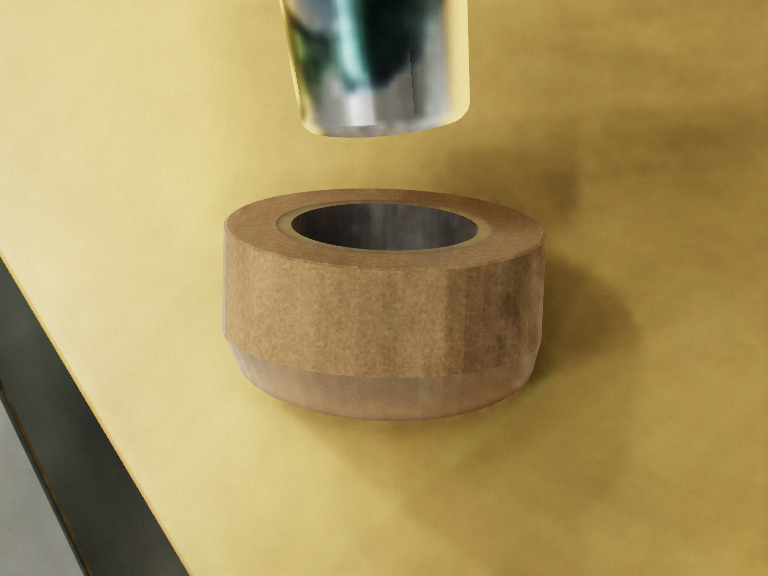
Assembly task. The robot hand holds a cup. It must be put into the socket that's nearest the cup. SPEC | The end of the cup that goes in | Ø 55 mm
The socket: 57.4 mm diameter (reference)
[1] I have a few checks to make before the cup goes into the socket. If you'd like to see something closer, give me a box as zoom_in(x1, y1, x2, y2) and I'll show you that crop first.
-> zoom_in(150, 0, 550, 400)
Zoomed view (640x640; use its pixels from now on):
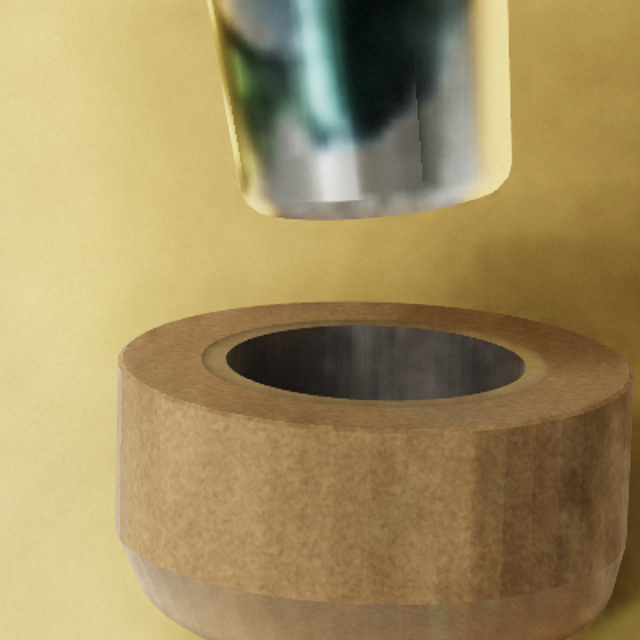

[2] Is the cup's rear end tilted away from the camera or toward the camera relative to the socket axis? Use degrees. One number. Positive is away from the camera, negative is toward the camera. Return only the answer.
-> 3

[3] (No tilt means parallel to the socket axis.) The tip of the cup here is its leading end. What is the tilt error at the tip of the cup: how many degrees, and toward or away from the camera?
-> 3° toward the camera

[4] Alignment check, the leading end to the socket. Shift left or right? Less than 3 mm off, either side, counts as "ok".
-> ok

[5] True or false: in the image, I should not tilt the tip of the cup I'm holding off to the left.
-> False

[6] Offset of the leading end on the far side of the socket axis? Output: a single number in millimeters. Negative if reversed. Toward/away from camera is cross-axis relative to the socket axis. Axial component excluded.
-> 0.2
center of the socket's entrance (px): (376, 361)
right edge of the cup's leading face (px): (505, 186)
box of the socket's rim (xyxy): [226, 325, 525, 400]
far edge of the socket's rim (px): (377, 325)
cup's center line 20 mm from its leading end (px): (367, 94)
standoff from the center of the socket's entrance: 31.8 mm
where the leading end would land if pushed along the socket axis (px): (372, 361)
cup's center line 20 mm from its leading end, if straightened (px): (381, 95)
